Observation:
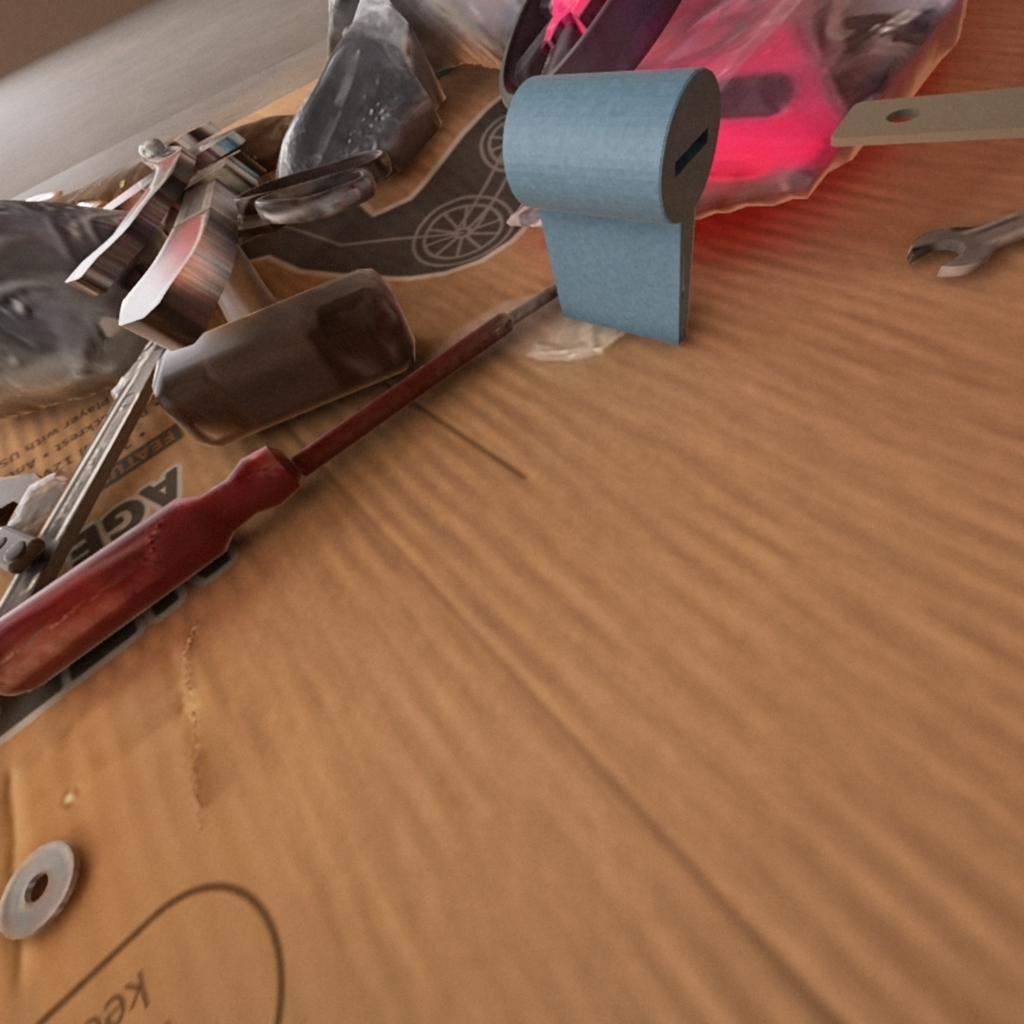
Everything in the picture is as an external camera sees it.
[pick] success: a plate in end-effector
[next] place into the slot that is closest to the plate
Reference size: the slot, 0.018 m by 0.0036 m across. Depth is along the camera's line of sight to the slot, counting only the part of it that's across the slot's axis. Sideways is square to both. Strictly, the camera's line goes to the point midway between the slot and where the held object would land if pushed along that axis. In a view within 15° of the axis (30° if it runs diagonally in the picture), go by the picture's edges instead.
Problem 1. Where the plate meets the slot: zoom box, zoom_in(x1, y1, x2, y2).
zoom_in(524, 0, 1024, 500)
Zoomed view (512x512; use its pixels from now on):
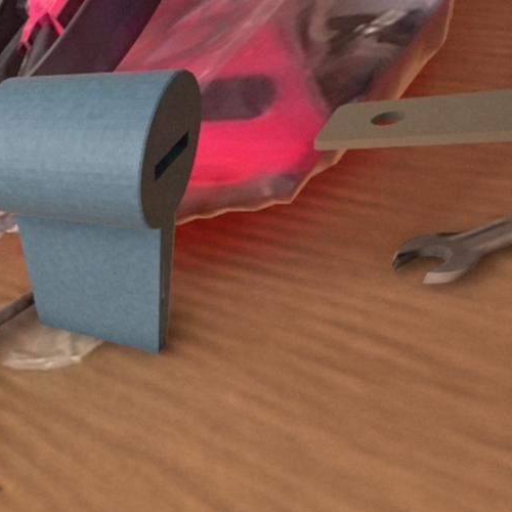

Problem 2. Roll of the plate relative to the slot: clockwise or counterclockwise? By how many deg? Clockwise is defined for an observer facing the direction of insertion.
0 degrees

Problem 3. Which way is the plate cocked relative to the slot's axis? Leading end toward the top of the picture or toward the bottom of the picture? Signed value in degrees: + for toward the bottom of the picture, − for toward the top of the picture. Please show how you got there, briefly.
Leading end at (325, 127)
20 mm back along its center line: (443, 118)
If it were straight, that would be at (439, 128)
The difference has a component of 9.9 px toward the top of the picture
At about 7.25 px/mm, that's 9.9 / 7.25 = 1.4 mm
Its tail end leans asin(1.4 / 20) = 4° that way, so its leading end points toward the bottom of the picture
Answer: 4
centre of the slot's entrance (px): (171, 155)
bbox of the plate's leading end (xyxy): [311, 104, 339, 150]
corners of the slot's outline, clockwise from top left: (189, 129), (188, 145), (154, 182), (154, 166)
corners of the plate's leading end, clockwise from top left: (339, 104), (337, 113), (311, 150), (312, 141)
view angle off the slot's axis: 67 degrees
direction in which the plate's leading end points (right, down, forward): [-0.76, -0.35, 0.55]
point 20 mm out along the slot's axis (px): (253, 158)
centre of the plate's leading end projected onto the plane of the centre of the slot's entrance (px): (177, 126)
